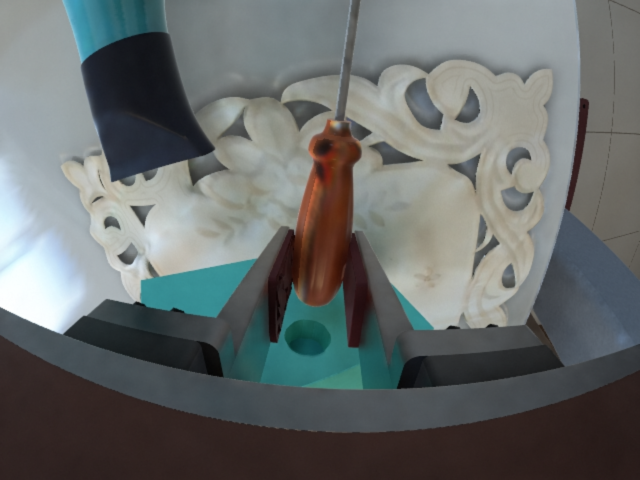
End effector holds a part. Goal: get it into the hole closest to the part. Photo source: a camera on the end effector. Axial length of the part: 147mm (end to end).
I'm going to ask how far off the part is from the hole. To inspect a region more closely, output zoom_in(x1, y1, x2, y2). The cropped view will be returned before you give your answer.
zoom_in(130, 150, 460, 480)
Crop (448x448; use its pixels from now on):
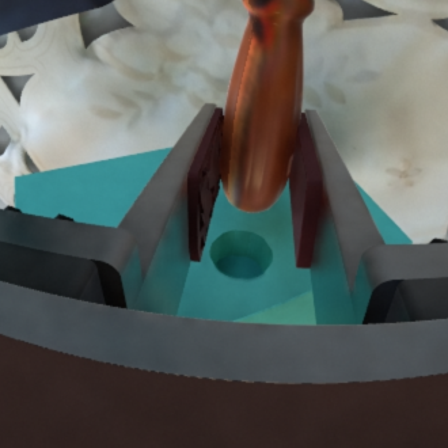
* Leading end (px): (250, 202)
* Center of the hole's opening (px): (241, 253)
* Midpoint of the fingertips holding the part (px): (258, 143)
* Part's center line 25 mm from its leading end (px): (260, 131)
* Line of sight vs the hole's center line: 38°
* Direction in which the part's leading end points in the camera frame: [-0.12, 0.86, 0.50]
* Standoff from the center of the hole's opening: 25.8 mm
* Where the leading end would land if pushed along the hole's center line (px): (241, 253)
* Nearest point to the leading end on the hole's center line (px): (249, 201)
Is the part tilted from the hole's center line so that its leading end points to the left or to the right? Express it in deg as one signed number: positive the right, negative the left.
1
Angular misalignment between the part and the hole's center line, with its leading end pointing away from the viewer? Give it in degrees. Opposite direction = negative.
-3
